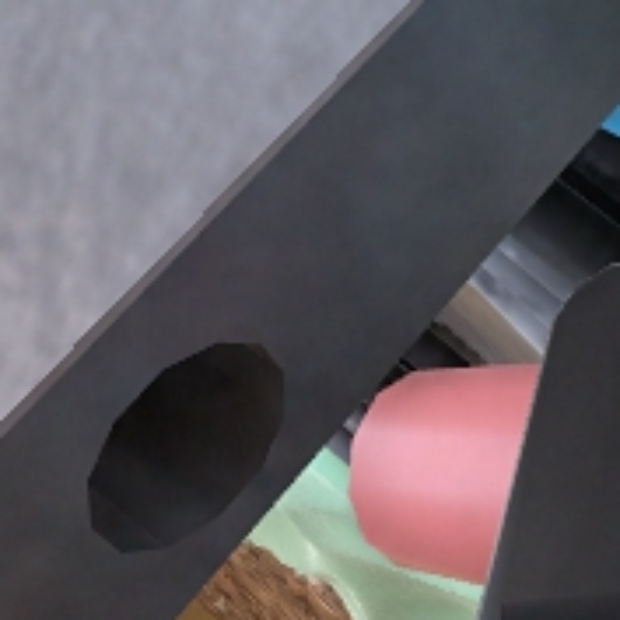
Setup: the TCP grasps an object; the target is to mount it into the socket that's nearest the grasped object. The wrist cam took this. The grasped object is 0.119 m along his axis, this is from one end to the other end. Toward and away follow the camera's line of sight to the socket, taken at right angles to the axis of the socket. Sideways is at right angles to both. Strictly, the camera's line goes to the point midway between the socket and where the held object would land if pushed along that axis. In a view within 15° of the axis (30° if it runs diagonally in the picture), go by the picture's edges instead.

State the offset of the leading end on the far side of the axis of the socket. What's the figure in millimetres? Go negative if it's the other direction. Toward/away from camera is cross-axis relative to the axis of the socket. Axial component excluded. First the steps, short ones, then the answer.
Leading end at (402, 467), socket at (192, 447)
Gap along the axis ≈ 13.2 mm
Pushed straight in, it lands at (260, 369)
Its miss has a component of 4.4 px further from the camera
Scale that way ≈ 9.35 px/mm
Offset = 4.4 / 9.35 = 0.5 mm
So: 0.5
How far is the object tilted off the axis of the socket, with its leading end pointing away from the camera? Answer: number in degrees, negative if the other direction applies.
22
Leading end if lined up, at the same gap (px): (334, 553)
